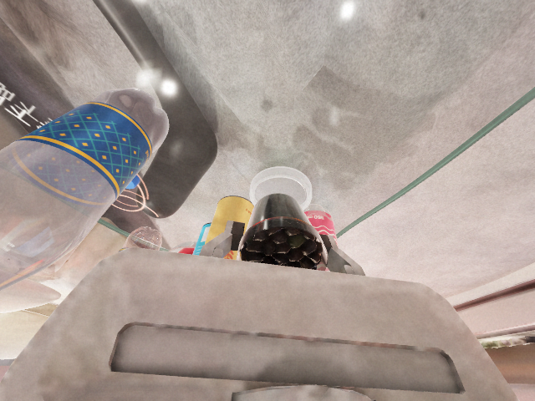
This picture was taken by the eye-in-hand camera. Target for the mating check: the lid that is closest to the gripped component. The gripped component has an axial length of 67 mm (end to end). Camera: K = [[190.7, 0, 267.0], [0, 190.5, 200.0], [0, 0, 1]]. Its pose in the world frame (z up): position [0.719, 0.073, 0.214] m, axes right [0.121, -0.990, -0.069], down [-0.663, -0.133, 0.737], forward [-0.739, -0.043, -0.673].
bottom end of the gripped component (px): [277, 214]
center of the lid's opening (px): [280, 198]
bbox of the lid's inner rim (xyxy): [253, 177, 307, 214]
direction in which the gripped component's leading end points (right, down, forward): [-0.01, -0.46, 0.89]
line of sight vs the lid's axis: 47°
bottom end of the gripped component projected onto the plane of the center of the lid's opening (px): [277, 198]
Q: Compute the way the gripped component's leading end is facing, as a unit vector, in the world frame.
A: [-0.35, 0.03, -0.94]
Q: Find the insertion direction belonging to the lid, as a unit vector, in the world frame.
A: [0.00, 0.00, -1.00]
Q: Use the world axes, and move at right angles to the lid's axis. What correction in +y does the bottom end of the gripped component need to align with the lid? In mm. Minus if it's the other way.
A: -2.6
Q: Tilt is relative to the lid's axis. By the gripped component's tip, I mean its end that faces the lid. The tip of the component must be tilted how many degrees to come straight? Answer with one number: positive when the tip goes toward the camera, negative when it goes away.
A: +20°
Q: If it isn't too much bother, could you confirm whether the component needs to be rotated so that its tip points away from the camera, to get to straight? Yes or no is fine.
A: No
